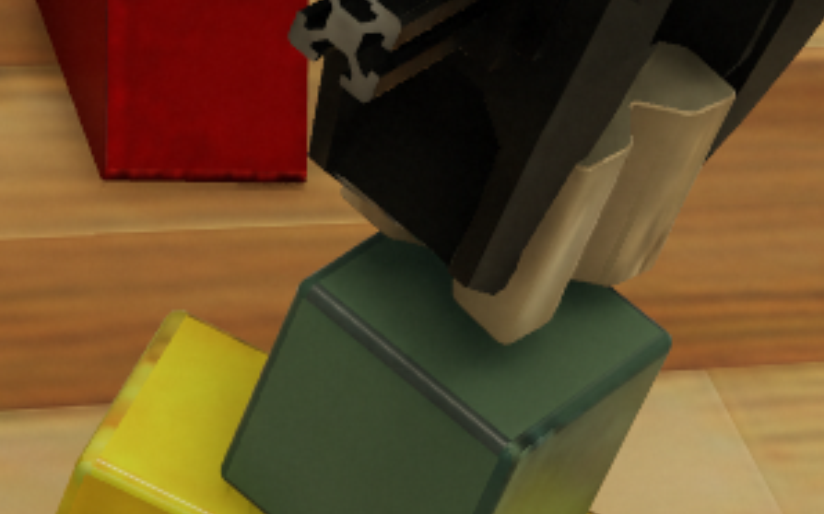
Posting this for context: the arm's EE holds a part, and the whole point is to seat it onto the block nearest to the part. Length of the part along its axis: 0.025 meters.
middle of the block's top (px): [492, 306]
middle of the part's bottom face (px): [498, 230]
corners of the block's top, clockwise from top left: [296, 277], [470, 165], [682, 334], [515, 456]
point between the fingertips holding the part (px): [524, 170]
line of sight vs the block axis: 50°
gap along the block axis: 0.002 m
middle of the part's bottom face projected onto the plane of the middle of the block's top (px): [490, 247]
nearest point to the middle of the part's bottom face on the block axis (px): [500, 290]
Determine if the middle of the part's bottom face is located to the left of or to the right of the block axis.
left
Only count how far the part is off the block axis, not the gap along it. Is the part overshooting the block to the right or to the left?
left
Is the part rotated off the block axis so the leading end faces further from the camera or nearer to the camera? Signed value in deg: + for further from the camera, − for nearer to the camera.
0
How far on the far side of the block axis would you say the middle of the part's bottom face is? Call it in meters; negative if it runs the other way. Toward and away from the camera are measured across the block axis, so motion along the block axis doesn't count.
+0.008
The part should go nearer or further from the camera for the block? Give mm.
Nearer, 8 mm.
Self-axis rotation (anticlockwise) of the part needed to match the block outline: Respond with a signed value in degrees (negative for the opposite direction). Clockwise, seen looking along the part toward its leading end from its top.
+6
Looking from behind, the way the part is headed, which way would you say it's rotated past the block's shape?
Clockwise.
